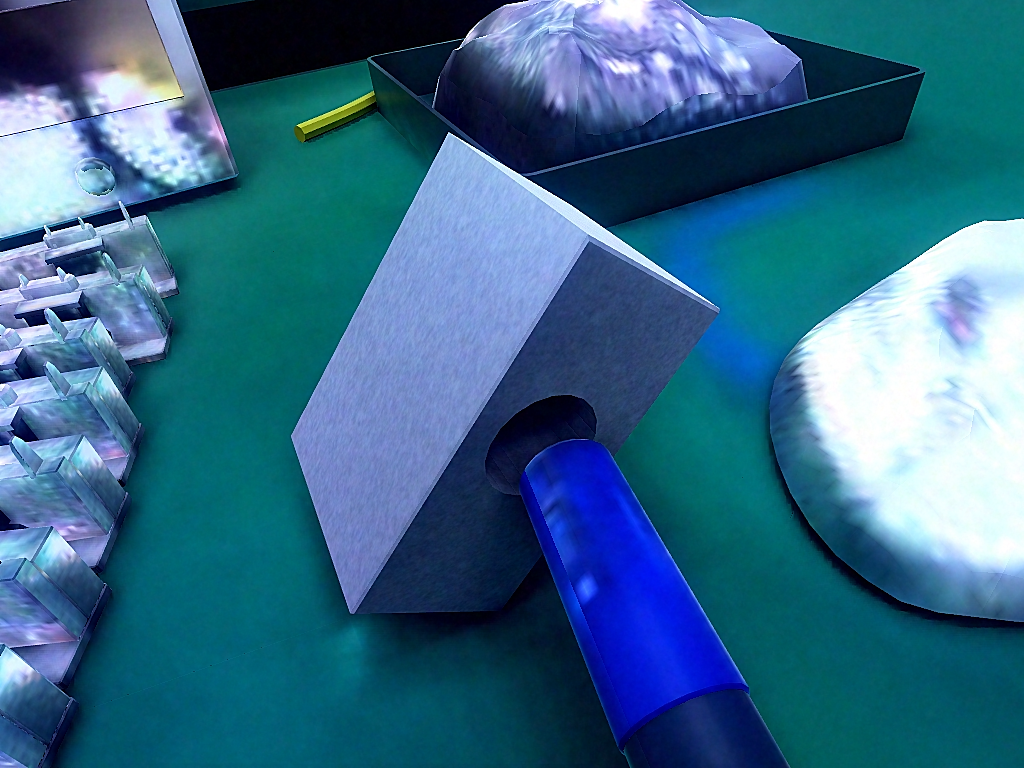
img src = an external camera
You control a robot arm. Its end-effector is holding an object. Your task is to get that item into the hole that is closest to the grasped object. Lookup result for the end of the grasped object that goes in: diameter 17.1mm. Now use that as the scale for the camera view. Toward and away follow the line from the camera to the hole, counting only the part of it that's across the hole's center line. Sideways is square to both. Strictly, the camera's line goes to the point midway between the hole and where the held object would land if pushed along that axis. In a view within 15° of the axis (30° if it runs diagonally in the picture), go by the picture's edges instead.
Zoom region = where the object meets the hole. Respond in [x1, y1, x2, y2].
[420, 250, 930, 760]
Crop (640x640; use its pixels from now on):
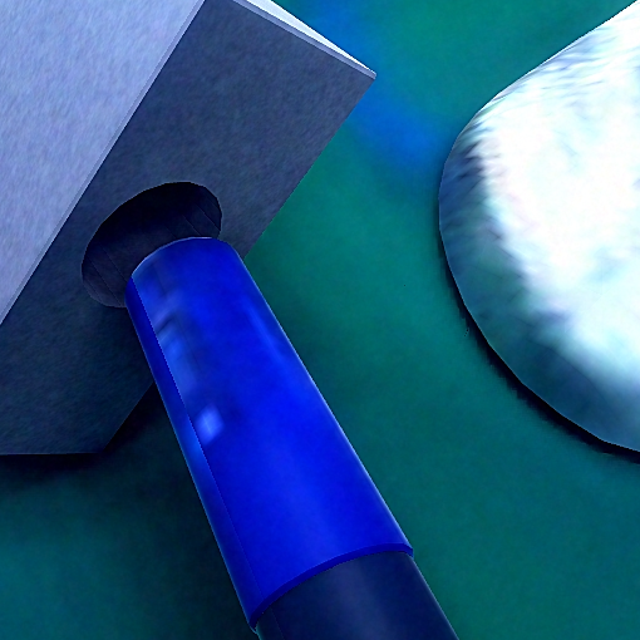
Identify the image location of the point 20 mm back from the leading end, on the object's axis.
[240, 400]
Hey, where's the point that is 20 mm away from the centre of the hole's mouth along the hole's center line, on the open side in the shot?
[232, 349]
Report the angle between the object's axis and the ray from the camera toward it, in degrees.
53
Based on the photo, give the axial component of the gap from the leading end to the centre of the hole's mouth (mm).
6.6
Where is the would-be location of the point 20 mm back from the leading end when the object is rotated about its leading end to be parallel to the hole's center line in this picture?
[266, 386]
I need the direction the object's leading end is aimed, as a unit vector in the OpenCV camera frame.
[-0.29, -0.63, 0.72]
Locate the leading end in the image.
[179, 275]
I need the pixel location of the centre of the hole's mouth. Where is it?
[153, 247]
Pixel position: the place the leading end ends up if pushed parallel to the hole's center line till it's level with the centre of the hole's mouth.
[156, 245]
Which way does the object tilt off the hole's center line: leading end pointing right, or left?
Right
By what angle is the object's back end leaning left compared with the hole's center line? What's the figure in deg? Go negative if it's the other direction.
+10
